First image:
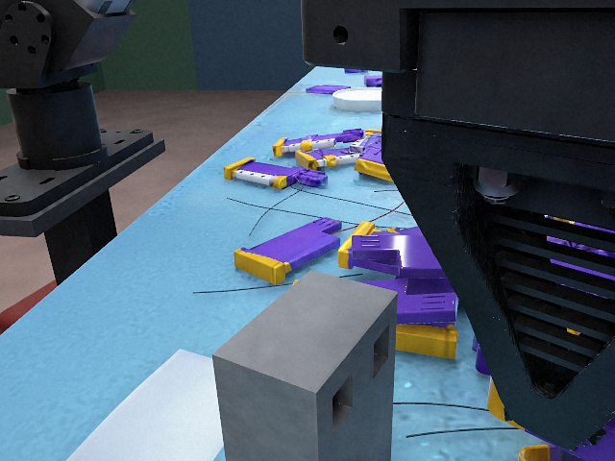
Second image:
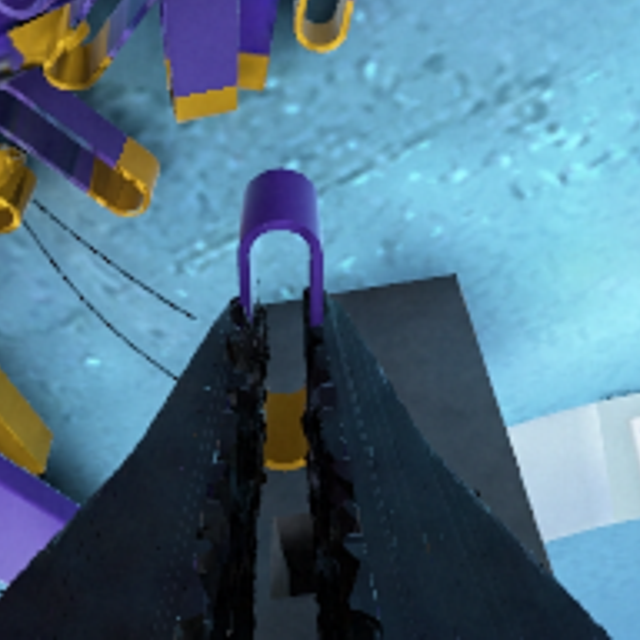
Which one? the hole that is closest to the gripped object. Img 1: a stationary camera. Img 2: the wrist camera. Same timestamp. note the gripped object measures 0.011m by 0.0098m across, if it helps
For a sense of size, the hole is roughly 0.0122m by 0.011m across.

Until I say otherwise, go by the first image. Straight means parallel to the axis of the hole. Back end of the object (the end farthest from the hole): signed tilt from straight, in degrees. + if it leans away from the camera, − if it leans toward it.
-7.9°
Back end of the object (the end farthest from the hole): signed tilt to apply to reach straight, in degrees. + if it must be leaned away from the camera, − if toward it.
7.9°
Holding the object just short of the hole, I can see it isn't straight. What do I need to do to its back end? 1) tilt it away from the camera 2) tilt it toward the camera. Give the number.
1
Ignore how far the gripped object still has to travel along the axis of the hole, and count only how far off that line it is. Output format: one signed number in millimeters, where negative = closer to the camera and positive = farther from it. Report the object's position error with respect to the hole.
-4
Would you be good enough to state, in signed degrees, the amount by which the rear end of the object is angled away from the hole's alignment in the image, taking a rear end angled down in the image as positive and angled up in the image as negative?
+7.1°
